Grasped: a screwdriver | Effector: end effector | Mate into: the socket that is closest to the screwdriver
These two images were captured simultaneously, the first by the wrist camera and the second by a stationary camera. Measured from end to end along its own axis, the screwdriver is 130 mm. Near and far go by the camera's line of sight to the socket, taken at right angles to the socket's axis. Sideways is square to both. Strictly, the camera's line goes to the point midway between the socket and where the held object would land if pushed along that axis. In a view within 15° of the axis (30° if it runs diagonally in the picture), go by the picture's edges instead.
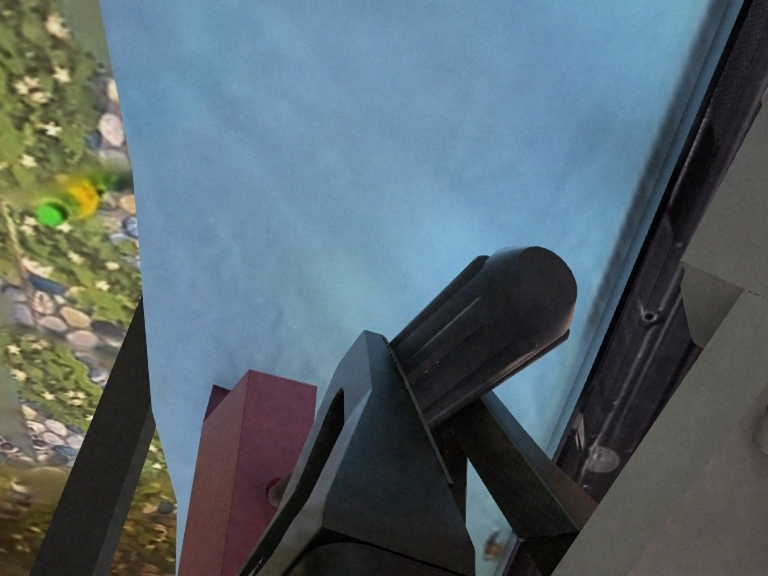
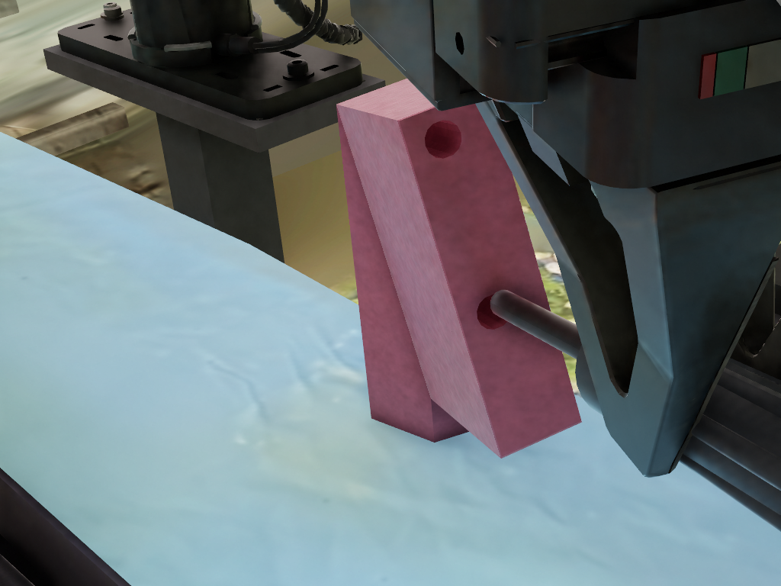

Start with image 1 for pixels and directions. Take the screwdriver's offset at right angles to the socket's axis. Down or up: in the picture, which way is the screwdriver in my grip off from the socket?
down
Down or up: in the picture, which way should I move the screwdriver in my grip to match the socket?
up
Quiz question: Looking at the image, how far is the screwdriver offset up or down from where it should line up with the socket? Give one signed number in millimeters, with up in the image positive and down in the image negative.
-2.5 mm
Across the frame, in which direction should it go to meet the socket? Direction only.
right
